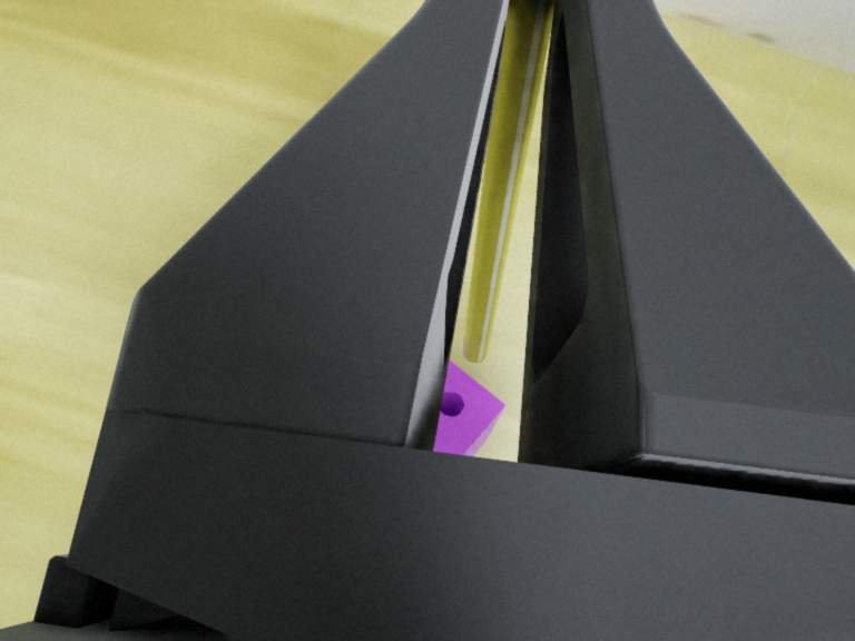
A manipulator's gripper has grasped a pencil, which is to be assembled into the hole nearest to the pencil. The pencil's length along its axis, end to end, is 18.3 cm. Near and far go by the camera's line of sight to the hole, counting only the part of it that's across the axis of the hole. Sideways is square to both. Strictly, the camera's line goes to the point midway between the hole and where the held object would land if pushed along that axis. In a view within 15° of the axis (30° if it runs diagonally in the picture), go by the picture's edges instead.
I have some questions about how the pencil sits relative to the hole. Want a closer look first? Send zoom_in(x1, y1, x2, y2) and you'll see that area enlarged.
zoom_in(390, 270, 550, 430)
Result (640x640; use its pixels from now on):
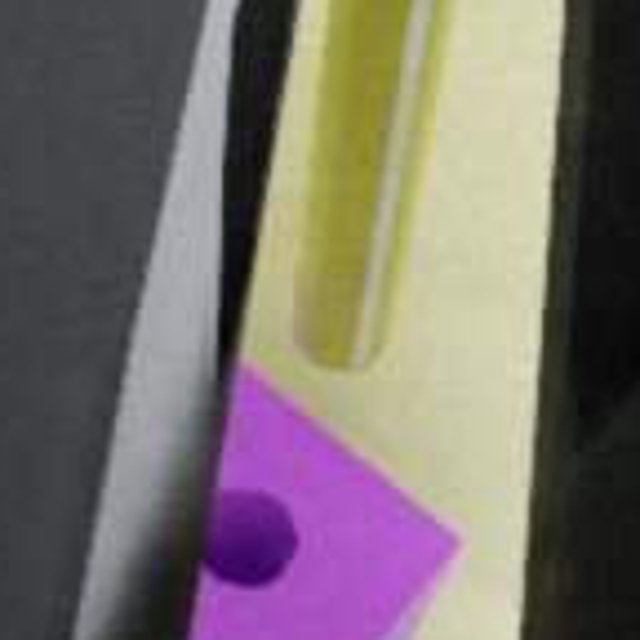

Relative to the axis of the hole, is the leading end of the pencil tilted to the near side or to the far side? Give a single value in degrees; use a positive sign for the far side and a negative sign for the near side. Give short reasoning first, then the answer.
If it were straight, the pencil would be seen about 31° from end-on
It's seen about 27° from end-on
Its tail end leans 31 - 27 = 4° to the near side, so its leading end points to the far side
=> 4

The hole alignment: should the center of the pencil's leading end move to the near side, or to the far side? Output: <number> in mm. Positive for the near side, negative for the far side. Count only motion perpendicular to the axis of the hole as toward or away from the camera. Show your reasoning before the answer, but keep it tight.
Leading end at (342, 326), hole at (244, 536)
Gap along the axis ≈ 27.3 mm
Pushed straight in, it lands at (277, 489)
Its miss has a component of 56.1 px to the far side
Scale that way ≈ 11.11 px/mm
Offset = 56.1 / 11.11 = 5.0 mm
=> 5.0

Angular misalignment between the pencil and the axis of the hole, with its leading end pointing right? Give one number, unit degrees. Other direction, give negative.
6
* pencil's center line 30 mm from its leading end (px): (375, 113)
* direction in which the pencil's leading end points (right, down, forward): [-0.01, 0.49, 0.87]
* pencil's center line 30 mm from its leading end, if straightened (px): (433, 97)
